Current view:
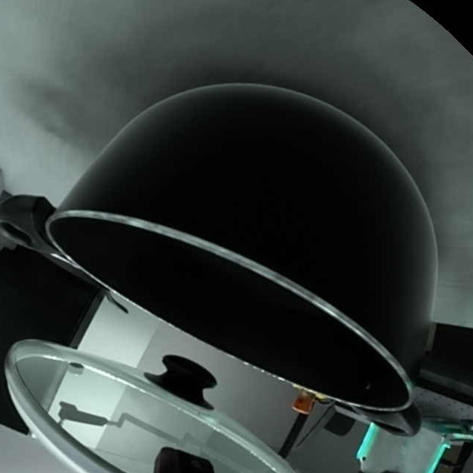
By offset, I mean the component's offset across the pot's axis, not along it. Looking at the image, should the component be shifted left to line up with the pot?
No

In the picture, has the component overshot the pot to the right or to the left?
It has overshot to the left.

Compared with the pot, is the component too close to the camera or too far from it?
Too far
